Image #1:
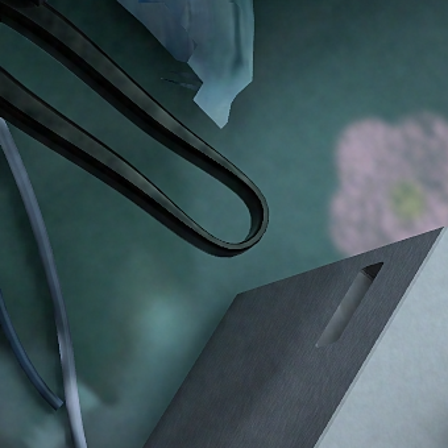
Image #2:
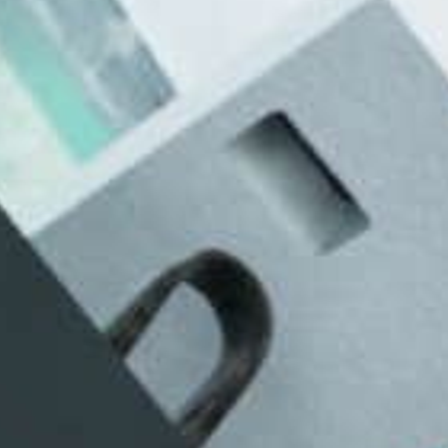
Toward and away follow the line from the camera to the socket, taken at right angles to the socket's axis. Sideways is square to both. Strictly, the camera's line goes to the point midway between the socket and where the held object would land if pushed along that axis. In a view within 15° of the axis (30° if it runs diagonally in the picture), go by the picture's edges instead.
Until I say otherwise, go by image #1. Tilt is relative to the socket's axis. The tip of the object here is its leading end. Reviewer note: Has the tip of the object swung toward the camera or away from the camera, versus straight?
The tip has swung 6° toward the camera.
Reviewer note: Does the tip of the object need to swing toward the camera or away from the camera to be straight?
The tip needs to swing 6° away from the camera.
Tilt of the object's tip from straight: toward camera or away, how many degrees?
Toward, 6°
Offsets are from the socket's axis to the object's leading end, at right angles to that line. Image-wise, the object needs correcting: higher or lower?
Higher
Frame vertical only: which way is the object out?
Toward the bottom
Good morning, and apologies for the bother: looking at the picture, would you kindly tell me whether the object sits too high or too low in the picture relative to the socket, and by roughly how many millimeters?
Too low, by 0.8 mm
